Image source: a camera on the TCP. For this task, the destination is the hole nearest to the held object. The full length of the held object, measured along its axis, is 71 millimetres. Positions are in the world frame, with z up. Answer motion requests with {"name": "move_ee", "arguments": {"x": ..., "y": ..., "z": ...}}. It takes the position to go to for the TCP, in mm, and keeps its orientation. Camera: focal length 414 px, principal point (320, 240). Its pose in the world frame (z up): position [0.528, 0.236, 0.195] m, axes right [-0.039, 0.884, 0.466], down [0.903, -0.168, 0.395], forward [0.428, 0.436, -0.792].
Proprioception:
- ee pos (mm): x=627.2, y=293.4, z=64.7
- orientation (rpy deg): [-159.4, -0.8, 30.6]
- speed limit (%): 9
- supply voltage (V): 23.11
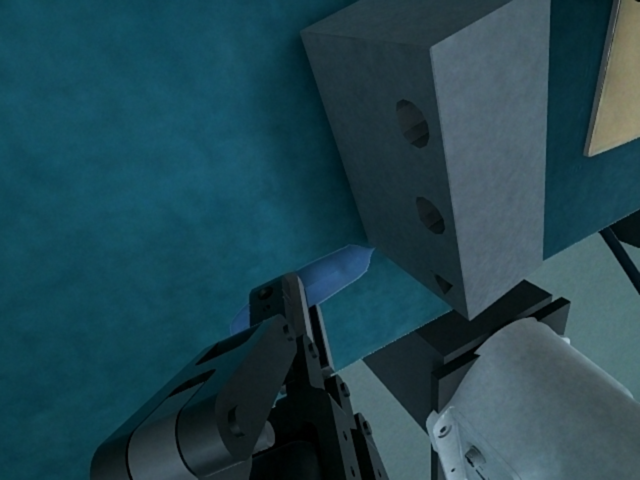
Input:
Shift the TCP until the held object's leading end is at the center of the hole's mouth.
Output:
{"name": "move_ee", "arguments": {"x": 614.7, "y": 316.6, "z": 69.2}}
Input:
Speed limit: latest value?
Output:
9%
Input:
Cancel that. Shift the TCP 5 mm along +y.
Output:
{"name": "move_ee", "arguments": {"x": 627.2, "y": 298.4, "z": 64.7}}
